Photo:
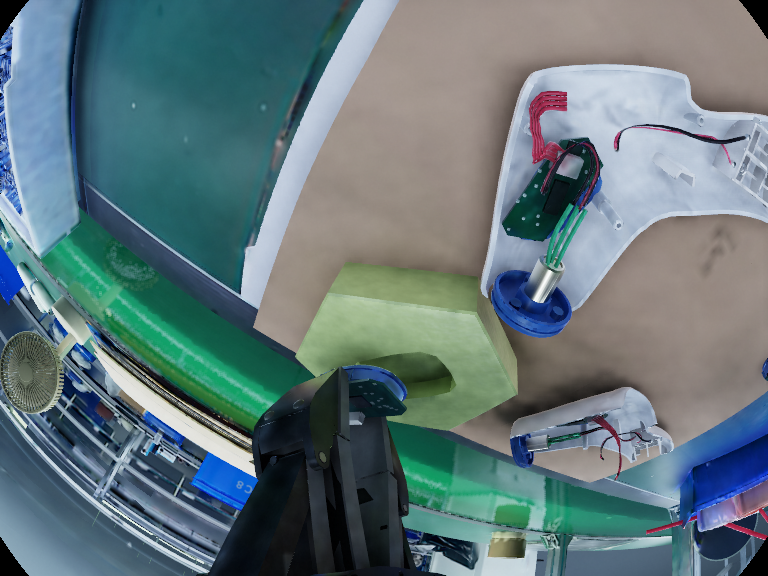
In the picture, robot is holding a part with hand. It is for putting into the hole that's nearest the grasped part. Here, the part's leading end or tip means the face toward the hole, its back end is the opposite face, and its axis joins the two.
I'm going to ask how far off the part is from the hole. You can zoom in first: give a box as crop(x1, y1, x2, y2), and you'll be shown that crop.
crop(160, 256, 480, 576)
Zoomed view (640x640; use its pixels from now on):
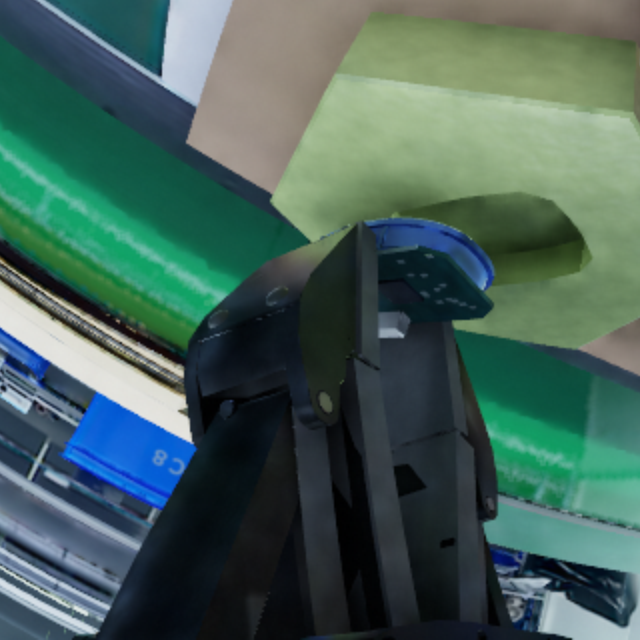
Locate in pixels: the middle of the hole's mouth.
(480, 246)
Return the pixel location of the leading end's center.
(402, 255)
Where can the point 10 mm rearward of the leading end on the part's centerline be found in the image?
(389, 289)
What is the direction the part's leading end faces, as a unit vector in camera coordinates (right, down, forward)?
[0.25, -0.61, 0.75]
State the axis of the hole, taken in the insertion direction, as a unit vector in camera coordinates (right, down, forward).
[0.25, -0.63, 0.74]
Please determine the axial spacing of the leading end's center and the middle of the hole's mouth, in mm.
4.8 mm
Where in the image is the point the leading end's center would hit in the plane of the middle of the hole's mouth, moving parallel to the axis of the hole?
(407, 240)
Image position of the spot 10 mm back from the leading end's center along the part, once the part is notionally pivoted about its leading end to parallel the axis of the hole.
(389, 289)
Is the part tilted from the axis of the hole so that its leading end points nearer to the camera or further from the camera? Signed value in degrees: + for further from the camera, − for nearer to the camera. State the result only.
1
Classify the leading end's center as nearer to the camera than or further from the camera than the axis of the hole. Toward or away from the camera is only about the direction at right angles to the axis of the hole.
Further
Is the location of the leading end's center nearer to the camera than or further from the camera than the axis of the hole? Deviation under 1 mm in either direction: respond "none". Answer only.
Further
